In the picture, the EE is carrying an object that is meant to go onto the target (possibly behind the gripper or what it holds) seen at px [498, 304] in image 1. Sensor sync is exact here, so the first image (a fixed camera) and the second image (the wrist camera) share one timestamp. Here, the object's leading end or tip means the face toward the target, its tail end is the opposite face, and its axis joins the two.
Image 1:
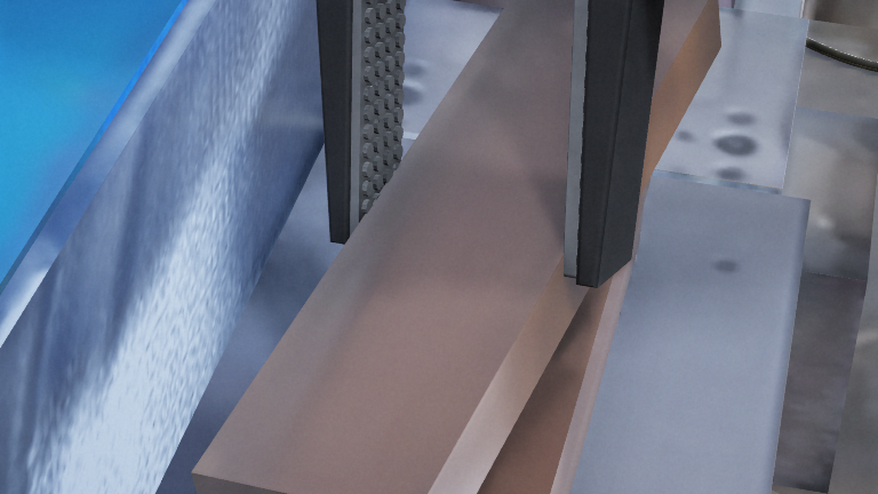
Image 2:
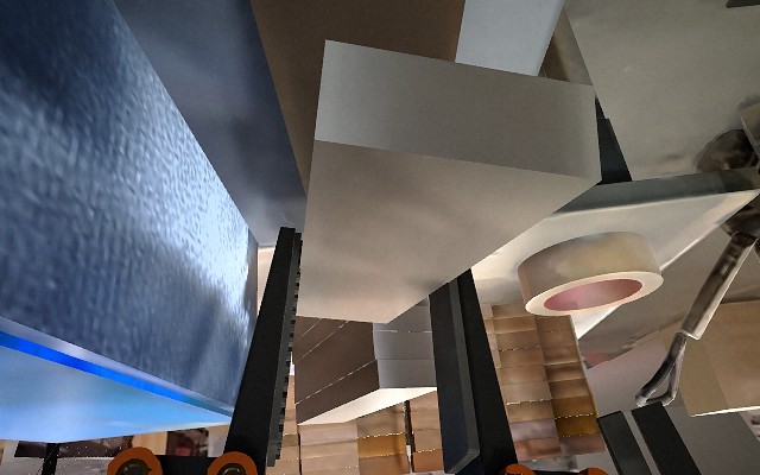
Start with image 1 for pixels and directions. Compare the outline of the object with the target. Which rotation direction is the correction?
Counterclockwise

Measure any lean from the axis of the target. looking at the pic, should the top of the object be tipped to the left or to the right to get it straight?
right

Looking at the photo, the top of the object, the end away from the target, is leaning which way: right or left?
left

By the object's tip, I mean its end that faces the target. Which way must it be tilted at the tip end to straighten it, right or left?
left

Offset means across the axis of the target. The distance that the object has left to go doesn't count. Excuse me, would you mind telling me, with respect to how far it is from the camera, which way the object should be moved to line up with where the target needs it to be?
Farther from the camera

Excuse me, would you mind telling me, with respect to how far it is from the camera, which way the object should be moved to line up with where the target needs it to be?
Farther from the camera

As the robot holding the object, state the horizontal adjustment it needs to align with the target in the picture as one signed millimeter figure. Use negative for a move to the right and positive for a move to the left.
-2.2 mm

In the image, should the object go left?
No

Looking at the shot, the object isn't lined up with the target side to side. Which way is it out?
Left

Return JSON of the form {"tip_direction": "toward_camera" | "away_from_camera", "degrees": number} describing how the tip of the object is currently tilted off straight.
{"tip_direction": "away_from_camera", "degrees": 6.0}

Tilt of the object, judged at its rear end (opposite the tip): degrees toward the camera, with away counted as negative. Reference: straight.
6.0°

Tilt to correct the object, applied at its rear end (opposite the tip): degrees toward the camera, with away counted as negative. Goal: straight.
-6.0°
